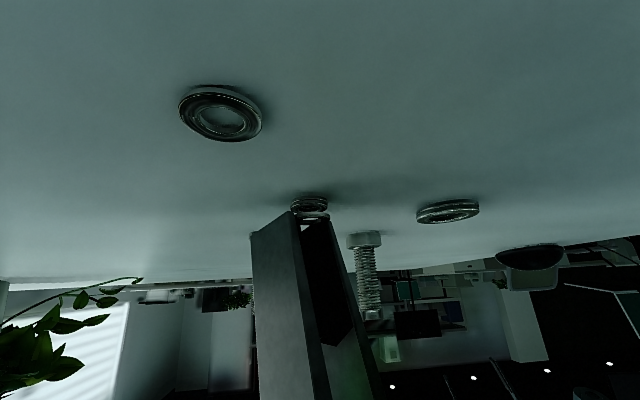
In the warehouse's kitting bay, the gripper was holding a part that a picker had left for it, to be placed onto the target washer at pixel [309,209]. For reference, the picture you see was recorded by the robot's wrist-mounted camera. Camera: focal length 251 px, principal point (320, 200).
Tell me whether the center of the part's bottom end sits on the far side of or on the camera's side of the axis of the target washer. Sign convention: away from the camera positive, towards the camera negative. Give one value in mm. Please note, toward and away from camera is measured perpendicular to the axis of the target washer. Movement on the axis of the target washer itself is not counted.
-6
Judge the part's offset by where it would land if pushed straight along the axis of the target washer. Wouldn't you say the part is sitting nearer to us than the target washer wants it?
Yes
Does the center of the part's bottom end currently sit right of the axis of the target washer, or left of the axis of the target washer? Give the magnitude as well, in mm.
1 mm right
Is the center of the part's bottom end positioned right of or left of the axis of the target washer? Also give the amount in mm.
1 mm right
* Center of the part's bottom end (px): (310, 217)
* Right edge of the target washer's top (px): (327, 208)
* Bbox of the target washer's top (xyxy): [290, 203, 327, 214]
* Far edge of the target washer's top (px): (309, 214)
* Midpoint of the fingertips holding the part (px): (292, 229)
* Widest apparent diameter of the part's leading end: 40 px
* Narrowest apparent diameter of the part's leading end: 10 px
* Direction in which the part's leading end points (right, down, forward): [-0.06, -0.94, 0.32]
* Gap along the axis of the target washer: 6 mm
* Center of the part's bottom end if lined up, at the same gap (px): (309, 220)
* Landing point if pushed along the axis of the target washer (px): (309, 205)
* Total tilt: 0.5°
